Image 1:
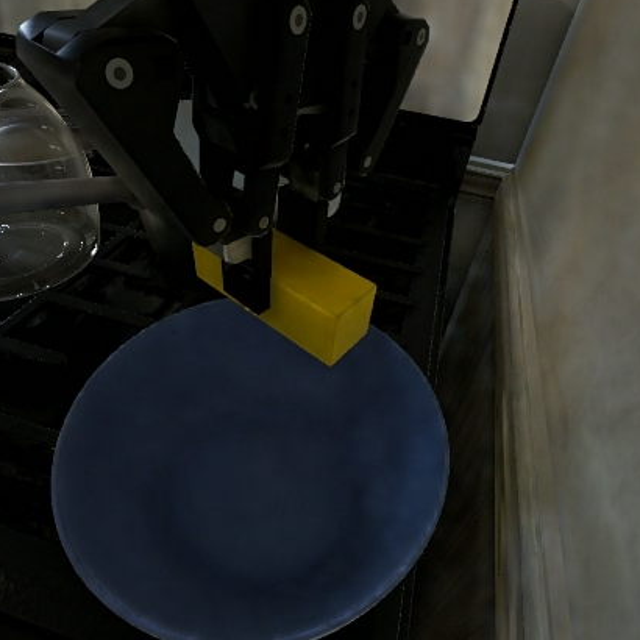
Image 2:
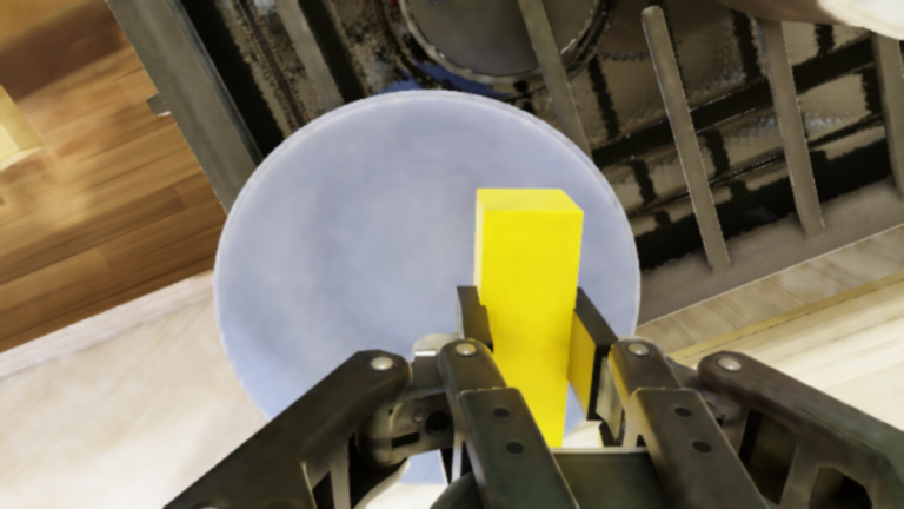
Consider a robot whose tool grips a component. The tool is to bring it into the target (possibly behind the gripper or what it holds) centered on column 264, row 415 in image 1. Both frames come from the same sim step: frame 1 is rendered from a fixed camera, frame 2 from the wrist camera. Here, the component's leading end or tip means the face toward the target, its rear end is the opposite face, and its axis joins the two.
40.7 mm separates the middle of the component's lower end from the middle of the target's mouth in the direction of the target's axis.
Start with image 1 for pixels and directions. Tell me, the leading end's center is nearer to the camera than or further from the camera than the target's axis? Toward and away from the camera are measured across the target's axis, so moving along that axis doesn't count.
Further
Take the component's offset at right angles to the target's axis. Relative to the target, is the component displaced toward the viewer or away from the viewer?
Away from the viewer
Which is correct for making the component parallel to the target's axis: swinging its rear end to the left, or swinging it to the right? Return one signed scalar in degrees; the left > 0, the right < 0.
-1
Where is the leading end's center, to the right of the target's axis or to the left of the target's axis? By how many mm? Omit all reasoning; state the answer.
Right, 5 mm
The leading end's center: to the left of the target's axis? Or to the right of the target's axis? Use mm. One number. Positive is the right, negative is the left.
5
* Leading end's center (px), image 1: (278, 303)
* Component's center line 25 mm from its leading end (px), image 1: (278, 258)
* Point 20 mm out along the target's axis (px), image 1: (264, 388)
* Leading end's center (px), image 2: (512, 311)
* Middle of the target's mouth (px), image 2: (430, 310)
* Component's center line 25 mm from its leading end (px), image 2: (524, 347)
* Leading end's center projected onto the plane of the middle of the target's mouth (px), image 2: (497, 268)
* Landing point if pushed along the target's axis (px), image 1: (276, 362)
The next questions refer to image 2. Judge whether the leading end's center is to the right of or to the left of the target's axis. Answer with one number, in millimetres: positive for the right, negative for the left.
29
